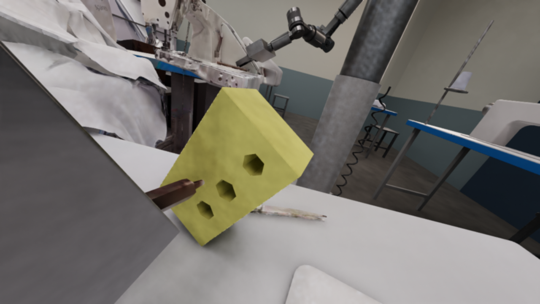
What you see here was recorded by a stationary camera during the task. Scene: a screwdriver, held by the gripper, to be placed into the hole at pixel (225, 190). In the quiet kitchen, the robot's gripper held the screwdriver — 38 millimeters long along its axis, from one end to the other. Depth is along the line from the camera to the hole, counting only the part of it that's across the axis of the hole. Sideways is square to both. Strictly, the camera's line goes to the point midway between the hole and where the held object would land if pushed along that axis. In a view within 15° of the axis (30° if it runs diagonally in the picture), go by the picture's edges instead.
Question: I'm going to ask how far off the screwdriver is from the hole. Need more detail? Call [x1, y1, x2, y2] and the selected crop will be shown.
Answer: [160, 110, 280, 230]
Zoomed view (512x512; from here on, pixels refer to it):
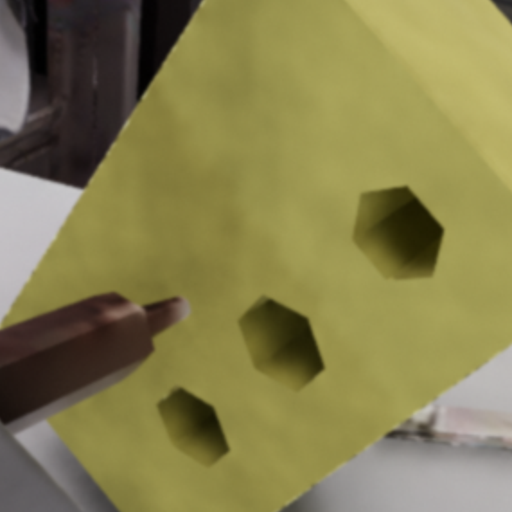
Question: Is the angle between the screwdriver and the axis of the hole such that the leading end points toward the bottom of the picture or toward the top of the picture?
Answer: Down
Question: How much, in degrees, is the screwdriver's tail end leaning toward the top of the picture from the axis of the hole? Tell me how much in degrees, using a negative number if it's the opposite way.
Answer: 6
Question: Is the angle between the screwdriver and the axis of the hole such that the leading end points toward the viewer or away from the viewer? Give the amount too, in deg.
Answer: Away, 4 deg
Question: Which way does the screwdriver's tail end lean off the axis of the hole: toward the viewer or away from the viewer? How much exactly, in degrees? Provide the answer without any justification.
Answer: Toward, 4 deg
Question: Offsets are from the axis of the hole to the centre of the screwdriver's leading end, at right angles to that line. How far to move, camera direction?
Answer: 3.8 mm toward the camera.
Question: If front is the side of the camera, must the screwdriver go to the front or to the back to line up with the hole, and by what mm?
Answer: To the front, 3.8 mm.
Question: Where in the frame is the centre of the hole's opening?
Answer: (280, 344)
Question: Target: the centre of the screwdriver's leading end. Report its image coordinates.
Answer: (182, 306)
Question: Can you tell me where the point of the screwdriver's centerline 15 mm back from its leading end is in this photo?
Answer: (43, 366)
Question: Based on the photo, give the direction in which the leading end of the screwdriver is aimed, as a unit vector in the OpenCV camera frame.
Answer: [0.42, -0.17, 0.89]
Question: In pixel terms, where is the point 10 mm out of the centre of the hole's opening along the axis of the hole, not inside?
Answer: (212, 397)
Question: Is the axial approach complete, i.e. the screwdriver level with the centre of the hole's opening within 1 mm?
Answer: No
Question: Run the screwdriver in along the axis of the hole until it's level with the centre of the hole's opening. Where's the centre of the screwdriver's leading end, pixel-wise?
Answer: (213, 288)
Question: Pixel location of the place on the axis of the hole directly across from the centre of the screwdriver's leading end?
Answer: (252, 365)
